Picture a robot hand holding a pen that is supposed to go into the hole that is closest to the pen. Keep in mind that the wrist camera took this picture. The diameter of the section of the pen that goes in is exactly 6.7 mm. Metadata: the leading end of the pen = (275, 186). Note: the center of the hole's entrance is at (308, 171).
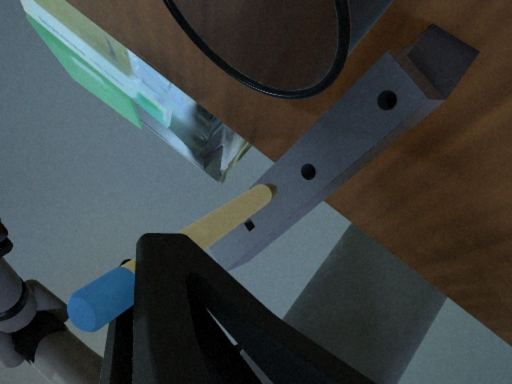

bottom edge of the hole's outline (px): (310, 180)
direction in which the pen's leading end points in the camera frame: [0.40, -0.25, 0.88]
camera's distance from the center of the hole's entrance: 21.1 cm
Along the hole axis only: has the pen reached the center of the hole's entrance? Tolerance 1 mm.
no
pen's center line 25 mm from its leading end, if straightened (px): (240, 195)
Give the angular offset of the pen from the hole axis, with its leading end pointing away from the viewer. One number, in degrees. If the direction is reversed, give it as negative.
13
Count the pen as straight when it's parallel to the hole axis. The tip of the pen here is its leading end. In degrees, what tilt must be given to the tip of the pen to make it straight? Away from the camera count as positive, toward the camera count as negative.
-13°
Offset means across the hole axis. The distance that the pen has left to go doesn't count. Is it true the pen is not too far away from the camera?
No
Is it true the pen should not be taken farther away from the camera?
Yes
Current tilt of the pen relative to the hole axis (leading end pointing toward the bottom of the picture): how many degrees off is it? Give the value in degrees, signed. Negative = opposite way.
-8
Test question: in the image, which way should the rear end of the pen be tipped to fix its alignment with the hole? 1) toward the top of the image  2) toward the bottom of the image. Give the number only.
1
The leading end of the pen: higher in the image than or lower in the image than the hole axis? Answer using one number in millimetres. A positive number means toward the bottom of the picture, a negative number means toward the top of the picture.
3.4
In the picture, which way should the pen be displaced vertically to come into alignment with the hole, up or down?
Up
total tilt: 15°
